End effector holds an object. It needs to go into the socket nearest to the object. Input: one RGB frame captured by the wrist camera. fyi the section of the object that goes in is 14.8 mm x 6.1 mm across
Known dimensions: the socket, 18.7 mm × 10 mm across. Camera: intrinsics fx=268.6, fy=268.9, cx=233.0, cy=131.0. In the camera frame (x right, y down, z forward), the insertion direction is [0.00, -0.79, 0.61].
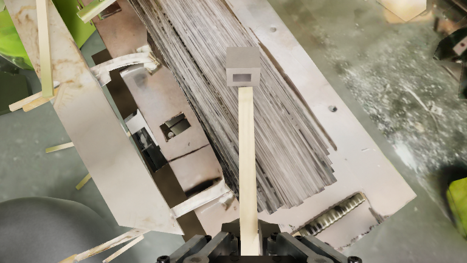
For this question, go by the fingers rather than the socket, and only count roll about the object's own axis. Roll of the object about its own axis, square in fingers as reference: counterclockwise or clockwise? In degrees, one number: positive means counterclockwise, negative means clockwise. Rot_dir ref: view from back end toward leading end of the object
7
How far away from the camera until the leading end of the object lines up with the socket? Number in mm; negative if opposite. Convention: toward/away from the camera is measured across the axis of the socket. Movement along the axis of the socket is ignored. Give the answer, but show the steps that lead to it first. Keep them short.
Leading end at (245, 88), socket at (241, 77)
Gap along the axis ≈ 2.9 mm
Pushed straight in, it lands at (245, 86)
Its miss has a component of 9.1 px farther from the camera
Scale that way ≈ 0.75 px/mm
Offset = 9.1 / 0.75 = 12.1 mm
Answer: -12.1
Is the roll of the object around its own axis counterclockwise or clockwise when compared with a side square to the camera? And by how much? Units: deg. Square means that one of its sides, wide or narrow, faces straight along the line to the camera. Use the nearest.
5° counterclockwise
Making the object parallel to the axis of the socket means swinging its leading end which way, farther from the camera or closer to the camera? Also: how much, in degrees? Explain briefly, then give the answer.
If it were straight, the object would be seen about 43° from end-on
It's seen about 56° from end-on
Its back end leans 56 - 43 = 13° farther from the camera, so its leading end points closer to the camera
Answer: 13° farther
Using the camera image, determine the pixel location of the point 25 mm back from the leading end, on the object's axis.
(245, 110)
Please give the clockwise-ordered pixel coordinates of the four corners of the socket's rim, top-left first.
(232, 74), (251, 73), (251, 81), (232, 81)
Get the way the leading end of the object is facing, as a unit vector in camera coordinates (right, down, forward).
[0.00, -0.90, 0.43]
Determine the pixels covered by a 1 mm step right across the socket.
1.0
